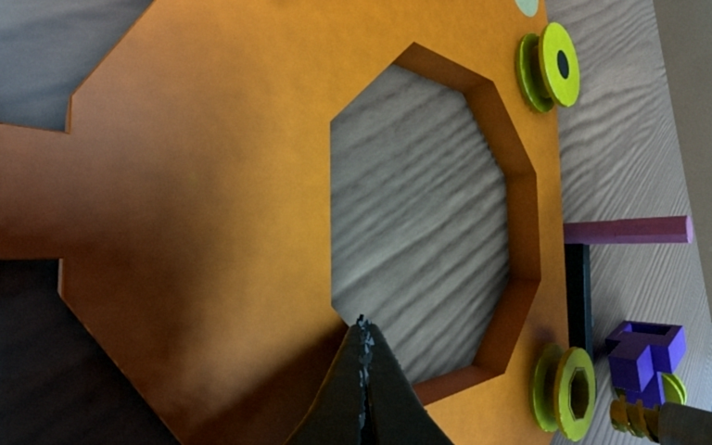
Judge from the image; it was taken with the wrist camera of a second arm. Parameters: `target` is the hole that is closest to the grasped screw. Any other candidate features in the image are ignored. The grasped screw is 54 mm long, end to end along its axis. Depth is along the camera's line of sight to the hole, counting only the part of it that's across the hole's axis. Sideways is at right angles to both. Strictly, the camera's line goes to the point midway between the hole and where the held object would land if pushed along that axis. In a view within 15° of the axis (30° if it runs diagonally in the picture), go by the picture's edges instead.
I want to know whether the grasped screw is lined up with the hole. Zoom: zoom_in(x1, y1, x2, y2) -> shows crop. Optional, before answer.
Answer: zoom_in(512, 245, 712, 445)
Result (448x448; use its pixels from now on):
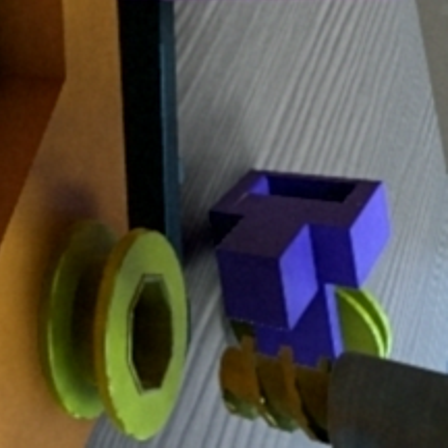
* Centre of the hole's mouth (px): (152, 333)
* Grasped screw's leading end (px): (226, 371)
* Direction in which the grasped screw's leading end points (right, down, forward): [-0.63, 0.04, 0.77]
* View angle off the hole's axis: 70°
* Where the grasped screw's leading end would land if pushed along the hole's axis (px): (148, 349)

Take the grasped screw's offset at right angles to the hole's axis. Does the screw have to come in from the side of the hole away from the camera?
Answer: No

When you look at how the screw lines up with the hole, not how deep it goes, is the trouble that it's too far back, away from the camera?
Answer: No

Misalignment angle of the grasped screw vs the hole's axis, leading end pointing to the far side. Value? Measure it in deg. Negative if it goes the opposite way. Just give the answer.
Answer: 0

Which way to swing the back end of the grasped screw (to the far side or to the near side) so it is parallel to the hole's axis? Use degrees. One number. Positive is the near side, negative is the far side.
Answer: 0
